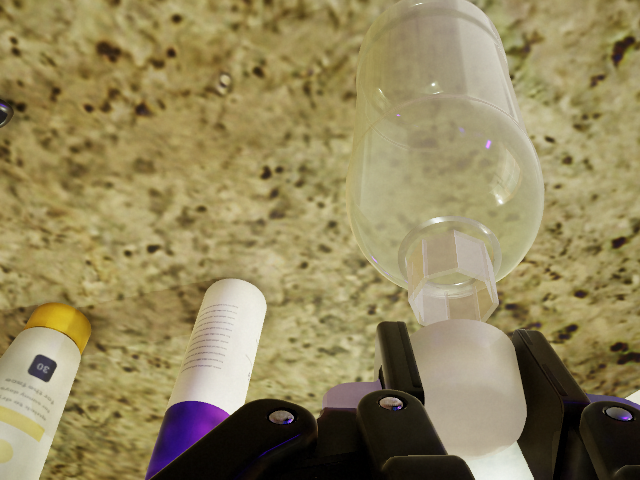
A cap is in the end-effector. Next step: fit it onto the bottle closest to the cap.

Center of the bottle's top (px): x=453, y=302
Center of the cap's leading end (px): x=455, y=360
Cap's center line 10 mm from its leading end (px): x=460, y=393
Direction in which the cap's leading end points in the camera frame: [0.05, -0.61, 0.79]
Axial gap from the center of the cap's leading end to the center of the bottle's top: 17.7 mm
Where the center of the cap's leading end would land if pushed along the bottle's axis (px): x=450, y=310
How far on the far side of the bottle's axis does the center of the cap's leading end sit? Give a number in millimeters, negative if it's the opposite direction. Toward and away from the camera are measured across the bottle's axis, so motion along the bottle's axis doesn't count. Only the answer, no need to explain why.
+2.6
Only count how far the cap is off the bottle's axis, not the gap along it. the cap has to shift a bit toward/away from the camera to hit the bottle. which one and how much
toward, 2.6 mm
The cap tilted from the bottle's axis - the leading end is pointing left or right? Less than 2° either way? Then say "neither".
neither
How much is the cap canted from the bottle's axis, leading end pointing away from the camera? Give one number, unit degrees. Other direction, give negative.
-1
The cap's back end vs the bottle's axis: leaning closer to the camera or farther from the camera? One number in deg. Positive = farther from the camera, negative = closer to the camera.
+1
